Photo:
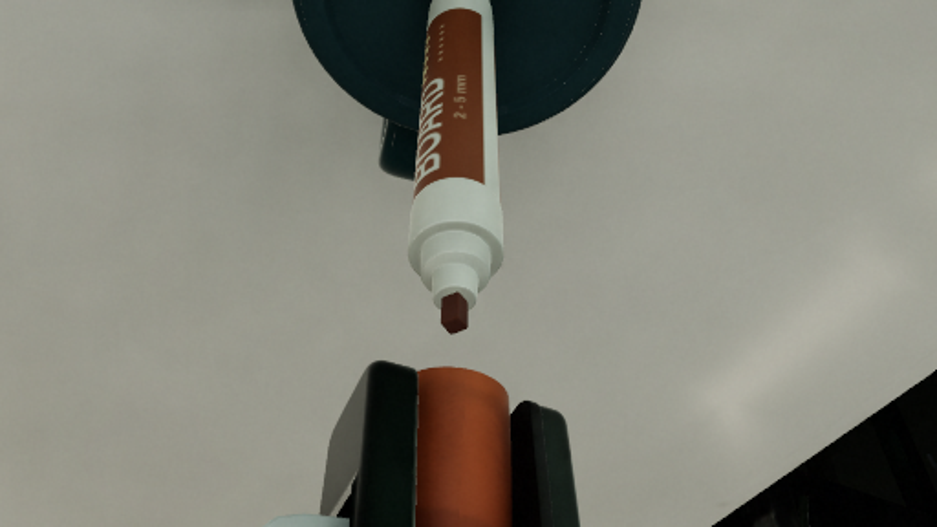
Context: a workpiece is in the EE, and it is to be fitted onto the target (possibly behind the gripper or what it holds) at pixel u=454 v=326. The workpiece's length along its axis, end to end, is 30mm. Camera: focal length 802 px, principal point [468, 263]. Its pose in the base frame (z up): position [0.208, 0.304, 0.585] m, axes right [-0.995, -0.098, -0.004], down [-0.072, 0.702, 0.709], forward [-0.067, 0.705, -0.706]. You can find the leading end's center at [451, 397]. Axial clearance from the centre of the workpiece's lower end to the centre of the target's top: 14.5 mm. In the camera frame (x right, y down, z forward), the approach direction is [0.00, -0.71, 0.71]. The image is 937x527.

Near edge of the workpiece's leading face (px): [452, 365]
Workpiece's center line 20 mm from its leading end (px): [442, 520]
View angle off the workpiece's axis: 59°
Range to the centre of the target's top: 13.6 cm
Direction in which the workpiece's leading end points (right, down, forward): [0.05, -0.76, 0.64]
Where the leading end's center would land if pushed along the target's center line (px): [453, 326]
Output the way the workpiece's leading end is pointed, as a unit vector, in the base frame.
[-0.04, -0.09, -1.00]
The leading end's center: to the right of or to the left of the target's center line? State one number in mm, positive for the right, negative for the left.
0
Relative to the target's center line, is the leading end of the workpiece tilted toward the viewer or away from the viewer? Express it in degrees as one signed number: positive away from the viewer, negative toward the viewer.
-5
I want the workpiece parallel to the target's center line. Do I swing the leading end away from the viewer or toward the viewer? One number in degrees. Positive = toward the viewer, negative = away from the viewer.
-5
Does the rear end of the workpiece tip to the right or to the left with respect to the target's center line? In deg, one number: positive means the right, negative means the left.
-2
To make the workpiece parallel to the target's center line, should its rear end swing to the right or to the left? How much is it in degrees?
Right, 2°
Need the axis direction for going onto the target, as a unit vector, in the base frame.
[0.00, 0.00, -1.00]
